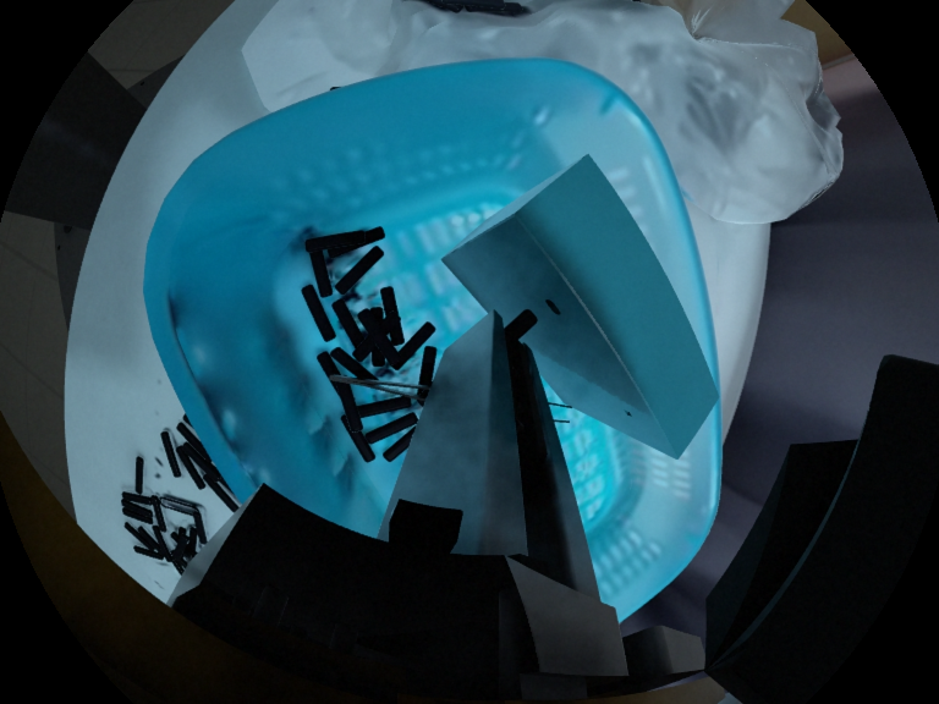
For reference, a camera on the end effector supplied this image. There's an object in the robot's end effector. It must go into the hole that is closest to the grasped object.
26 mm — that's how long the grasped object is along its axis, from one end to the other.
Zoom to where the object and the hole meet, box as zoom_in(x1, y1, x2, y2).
zoom_in(460, 240, 590, 370)
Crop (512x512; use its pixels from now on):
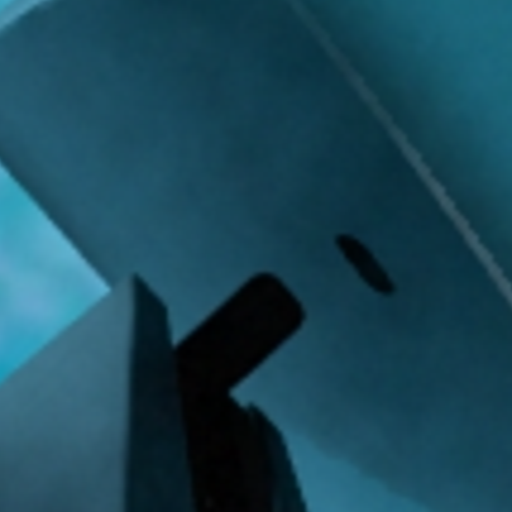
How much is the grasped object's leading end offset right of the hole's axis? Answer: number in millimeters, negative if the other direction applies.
-2.8
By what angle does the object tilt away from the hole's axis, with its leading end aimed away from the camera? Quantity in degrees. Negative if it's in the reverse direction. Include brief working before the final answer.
If it were straight, the object would be seen about 71° from end-on
It's seen about 86° from end-on
Its back end leans 86 - 71 = 15° farther from the camera, so its leading end points closer to the camera
So: -15
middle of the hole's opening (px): (365, 265)
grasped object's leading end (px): (289, 289)
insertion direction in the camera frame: [0.70, -0.70, 0.11]
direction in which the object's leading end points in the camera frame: [0.73, -0.67, -0.15]
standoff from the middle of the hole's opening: 5.6 mm
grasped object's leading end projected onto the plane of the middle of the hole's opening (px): (338, 240)
